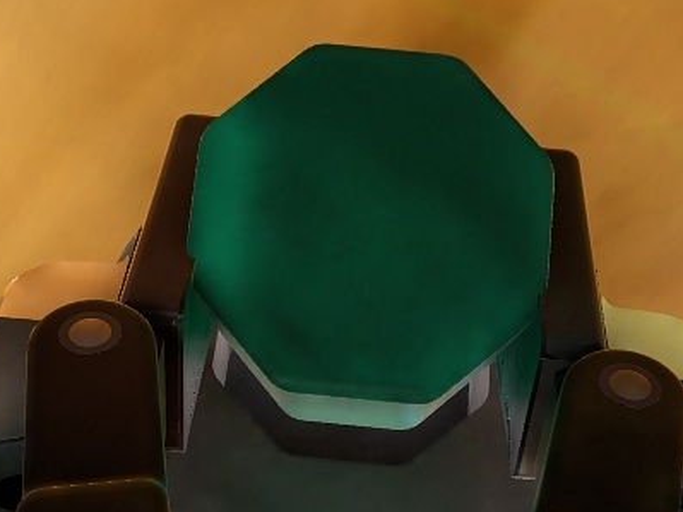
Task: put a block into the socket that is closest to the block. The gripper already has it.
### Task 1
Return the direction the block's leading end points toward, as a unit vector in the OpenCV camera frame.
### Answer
[0.01, 0.20, 0.98]

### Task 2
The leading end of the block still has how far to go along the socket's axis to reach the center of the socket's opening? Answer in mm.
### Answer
14.0 mm

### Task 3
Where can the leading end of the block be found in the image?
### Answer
(363, 283)

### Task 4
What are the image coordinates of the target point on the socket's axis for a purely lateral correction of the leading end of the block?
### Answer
(361, 283)

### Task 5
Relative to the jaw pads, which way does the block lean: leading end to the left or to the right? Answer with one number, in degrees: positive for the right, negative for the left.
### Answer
1

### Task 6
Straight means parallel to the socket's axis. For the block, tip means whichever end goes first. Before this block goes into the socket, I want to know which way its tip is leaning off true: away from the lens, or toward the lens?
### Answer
Away from the lens

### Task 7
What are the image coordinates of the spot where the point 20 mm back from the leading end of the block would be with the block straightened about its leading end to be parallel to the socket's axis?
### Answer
(375, 194)

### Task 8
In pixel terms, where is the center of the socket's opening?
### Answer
(354, 336)
